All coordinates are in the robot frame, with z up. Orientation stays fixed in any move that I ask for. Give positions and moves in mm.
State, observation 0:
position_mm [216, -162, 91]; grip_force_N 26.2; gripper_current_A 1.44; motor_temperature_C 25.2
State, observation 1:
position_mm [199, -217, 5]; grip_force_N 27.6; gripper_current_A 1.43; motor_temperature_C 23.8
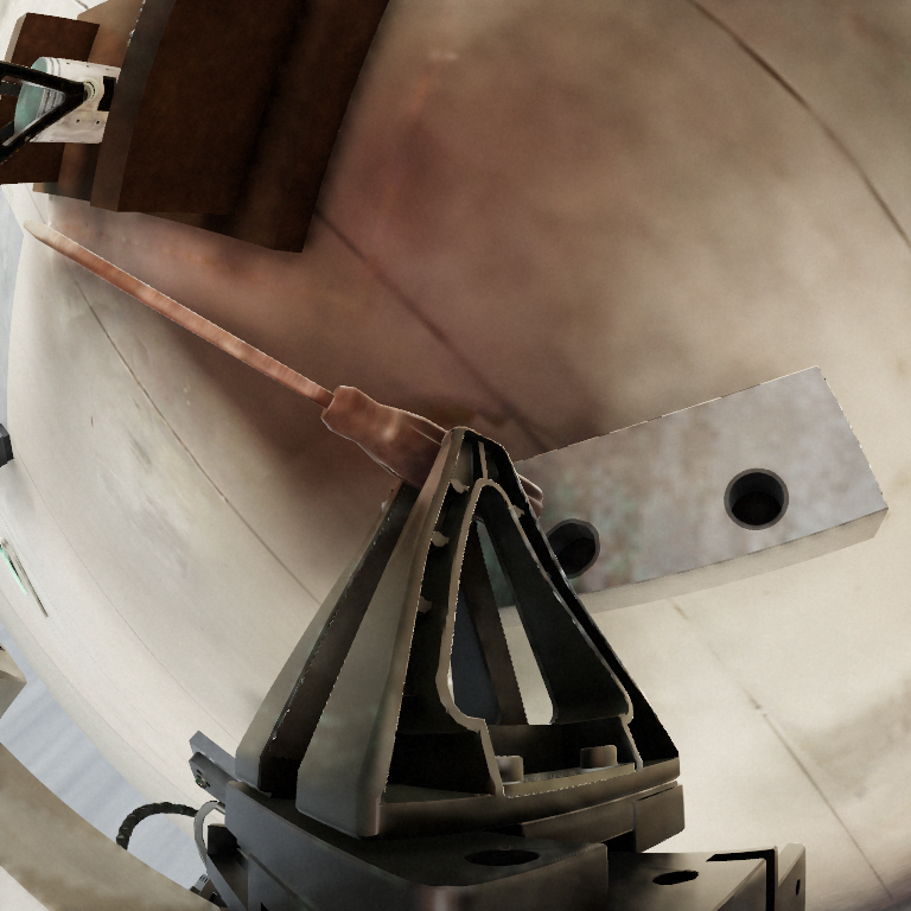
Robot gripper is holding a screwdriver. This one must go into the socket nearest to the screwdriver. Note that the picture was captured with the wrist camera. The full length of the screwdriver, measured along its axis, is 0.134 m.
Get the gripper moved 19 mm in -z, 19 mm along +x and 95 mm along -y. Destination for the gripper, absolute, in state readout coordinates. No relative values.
[218, -312, -14]
